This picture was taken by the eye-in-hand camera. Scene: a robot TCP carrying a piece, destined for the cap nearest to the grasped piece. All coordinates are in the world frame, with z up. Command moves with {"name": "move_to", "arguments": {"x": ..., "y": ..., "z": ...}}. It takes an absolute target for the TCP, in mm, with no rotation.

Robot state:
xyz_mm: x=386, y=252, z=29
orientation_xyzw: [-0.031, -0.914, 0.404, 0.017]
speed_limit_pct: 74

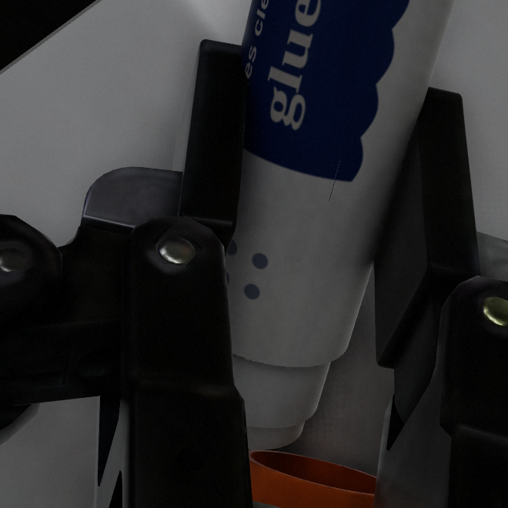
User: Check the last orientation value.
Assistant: [-0.031, -0.914, 0.404, 0.017]
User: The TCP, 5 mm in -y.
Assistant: {"name": "move_to", "arguments": {"x": 386, "y": 247, "z": 29}}
